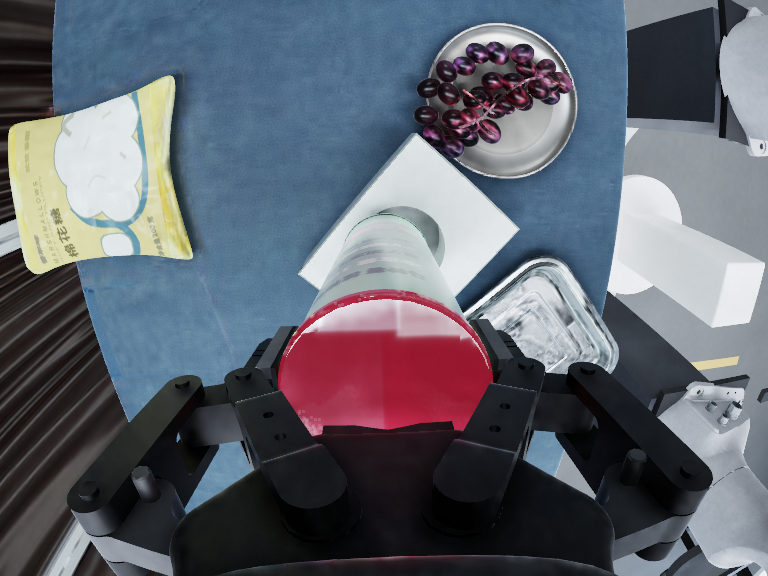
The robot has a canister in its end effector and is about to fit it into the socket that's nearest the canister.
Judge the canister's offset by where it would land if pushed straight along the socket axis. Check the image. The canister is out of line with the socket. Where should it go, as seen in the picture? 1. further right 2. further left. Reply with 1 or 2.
1
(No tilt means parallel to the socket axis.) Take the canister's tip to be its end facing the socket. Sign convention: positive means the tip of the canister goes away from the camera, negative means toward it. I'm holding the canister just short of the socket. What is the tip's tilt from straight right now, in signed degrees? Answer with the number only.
5
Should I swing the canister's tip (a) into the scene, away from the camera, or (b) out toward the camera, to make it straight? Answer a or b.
b
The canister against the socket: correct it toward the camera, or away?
toward the camera
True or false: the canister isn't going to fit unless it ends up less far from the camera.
True
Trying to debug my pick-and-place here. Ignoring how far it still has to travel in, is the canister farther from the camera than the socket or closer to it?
Farther
